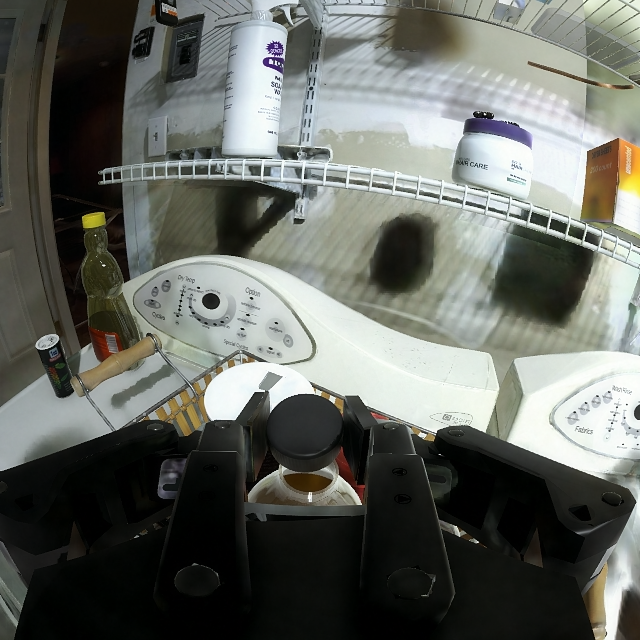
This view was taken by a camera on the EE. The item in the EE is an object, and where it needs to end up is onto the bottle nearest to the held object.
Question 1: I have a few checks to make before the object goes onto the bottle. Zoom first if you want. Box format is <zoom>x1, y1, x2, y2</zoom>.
<zoom>240, 340, 400, 500</zoom>
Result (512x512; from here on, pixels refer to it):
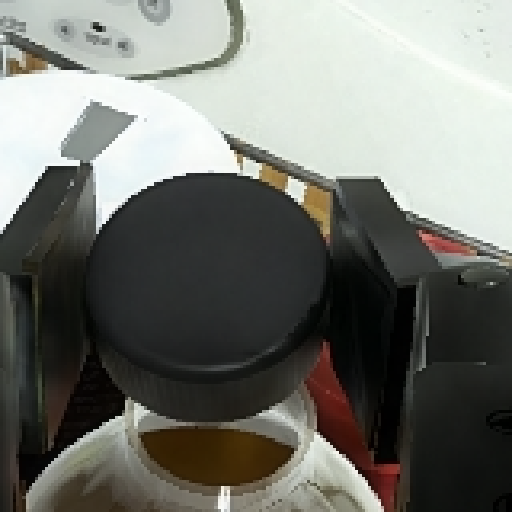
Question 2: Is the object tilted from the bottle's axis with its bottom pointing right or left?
right
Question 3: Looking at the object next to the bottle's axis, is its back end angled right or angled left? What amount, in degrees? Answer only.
3° left
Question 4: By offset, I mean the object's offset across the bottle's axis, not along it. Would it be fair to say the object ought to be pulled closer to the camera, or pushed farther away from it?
pulled
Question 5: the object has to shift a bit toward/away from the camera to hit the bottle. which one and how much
toward, 4.0 mm
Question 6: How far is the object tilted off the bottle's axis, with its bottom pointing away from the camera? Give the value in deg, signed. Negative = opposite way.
12
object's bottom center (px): (210, 319)
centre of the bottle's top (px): (219, 413)
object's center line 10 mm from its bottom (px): (210, 279)
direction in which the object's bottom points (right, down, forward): [-0.03, 0.77, 0.64]
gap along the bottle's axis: 15.4 mm
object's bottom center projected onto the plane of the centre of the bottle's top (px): (202, 388)
